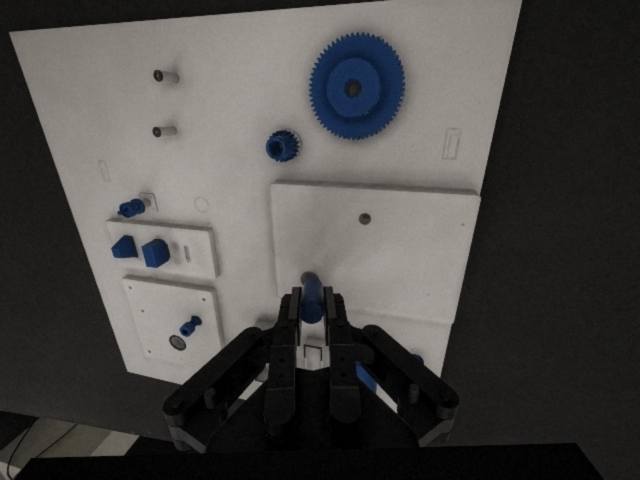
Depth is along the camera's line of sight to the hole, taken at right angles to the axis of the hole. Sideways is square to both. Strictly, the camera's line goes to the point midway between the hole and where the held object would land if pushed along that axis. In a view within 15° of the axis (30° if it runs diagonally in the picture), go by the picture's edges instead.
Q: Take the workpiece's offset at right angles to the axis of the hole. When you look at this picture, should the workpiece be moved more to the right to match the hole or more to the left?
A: left
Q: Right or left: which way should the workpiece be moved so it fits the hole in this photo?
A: left
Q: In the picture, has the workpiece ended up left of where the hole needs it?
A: No
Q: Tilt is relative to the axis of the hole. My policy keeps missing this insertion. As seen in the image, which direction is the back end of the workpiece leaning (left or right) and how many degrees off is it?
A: Right, 7.6 degrees
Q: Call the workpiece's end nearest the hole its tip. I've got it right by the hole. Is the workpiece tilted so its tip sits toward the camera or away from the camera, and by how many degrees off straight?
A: Tip away from the camera, 17.6°
